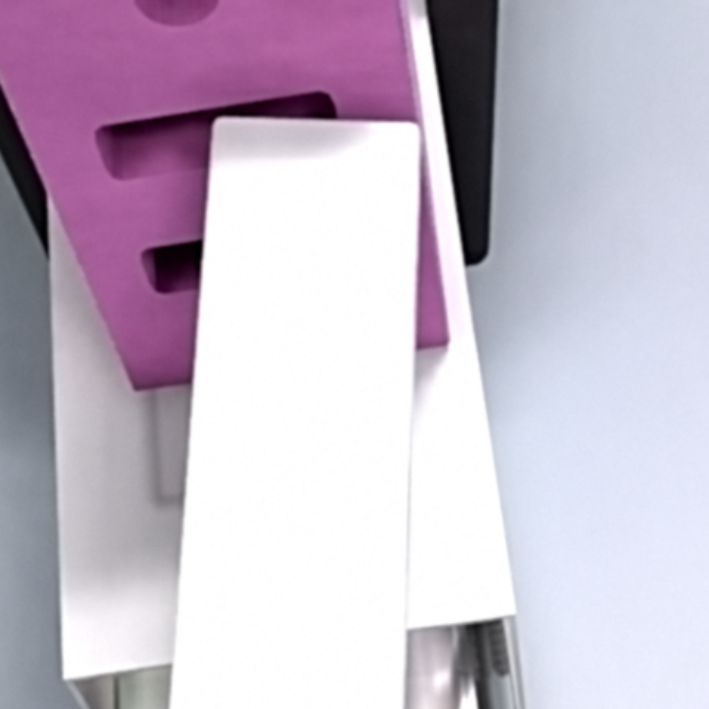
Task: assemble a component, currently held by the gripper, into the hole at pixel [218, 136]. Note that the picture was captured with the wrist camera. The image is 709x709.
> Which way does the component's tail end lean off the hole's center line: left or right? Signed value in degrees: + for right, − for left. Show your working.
Leading end at (317, 130)
30 mm back along its center line: (299, 475)
If it were straight, that would be at (347, 456)
The difference has a component of 48.4 px left
At about 14.04 px/mm, that's 48.4 / 14.04 = 3.4 mm
Its tail end leans asin(3.4 / 30) = 7° that way, so its leading end points right
Final answer: -7
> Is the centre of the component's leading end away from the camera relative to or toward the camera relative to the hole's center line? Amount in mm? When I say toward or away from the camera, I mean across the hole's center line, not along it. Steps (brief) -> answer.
Leading end at (317, 130), hole at (218, 136)
Gap along the axis ≈ 3.7 mm
Pushed straight in, it lands at (314, 93)
Its miss has a component of 37.1 px toward the camera
Scale that way ≈ 9.27 px/mm
Offset = 37.1 / 9.27 = 4.0 mm
Final answer: Toward, 4.0 mm
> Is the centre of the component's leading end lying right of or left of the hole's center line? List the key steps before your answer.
Leading end at (317, 130), hole at (218, 136)
Gap along the axis ≈ 3.7 mm
Pushed straight in, it lands at (314, 93)
Its miss has a component of 98.7 px right
Scale that way ≈ 12.65 px/mm
Offset = 98.7 / 12.65 = 7.8 mm
Final answer: Right
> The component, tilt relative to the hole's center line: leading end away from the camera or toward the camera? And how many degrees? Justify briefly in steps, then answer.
If it were straight, the component would be seen about 47° from end-on
It's seen about 52° from end-on
Its tail end leans 52 - 47 = 5° away from the camera, so its leading end points toward the camera
Final answer: Toward, 5°
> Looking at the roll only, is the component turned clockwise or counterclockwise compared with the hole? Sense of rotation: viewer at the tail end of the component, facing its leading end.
Clockwise
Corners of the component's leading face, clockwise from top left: (212, 114), (421, 120), (420, 145), (215, 139)
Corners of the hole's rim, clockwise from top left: (89, 127), (331, 88), (343, 146), (110, 182)
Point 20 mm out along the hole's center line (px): (231, 340)
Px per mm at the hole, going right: 12.5
